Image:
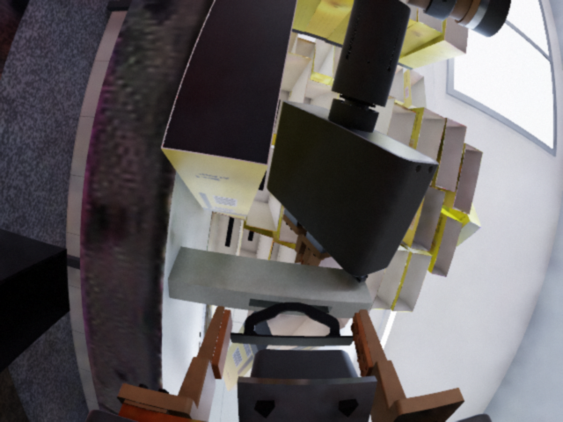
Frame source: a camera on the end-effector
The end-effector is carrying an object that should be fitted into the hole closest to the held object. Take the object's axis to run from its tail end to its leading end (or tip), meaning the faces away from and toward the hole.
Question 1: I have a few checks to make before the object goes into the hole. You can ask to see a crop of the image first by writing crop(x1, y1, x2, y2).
crop(190, 180, 400, 390)
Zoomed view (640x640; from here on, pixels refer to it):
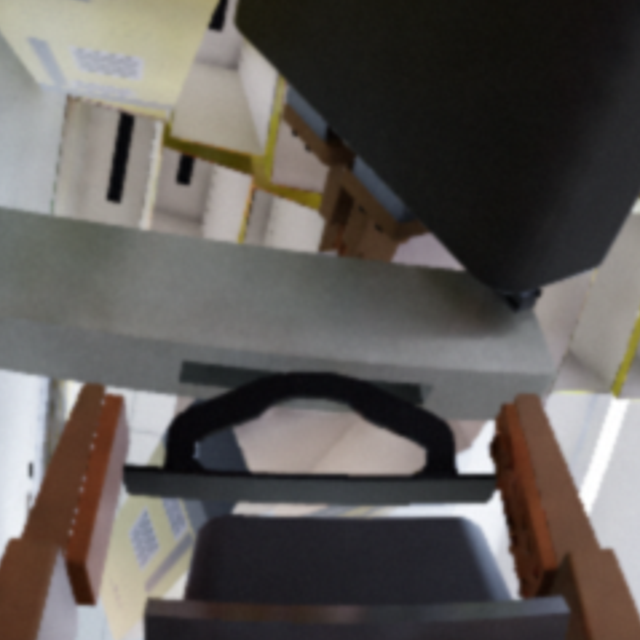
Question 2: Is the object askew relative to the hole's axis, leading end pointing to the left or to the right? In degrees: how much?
Right, 5.2°
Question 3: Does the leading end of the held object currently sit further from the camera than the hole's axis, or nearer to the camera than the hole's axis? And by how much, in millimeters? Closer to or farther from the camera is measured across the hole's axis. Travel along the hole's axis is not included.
Nearer, 23.8 mm
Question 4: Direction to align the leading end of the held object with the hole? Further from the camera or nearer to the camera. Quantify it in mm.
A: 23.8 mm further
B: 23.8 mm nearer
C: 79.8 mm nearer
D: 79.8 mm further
A
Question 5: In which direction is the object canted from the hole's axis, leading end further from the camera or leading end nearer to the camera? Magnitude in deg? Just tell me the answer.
Nearer, 6.6°
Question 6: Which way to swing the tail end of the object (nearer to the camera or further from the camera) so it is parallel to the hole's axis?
Nearer
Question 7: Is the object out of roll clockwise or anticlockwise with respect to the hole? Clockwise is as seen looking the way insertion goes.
Anticlockwise
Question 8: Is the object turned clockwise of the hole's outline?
No.
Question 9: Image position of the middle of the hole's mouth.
(308, 385)
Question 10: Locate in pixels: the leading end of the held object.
(312, 373)
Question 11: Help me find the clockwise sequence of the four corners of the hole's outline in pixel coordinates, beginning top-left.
(182, 360), (434, 384), (423, 405), (178, 382)
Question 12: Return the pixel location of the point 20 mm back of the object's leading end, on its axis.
(311, 468)
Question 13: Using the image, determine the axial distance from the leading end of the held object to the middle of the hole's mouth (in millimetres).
17.3 mm
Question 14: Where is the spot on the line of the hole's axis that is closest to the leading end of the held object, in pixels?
(314, 448)
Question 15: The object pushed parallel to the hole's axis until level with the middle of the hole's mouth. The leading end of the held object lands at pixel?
(305, 308)
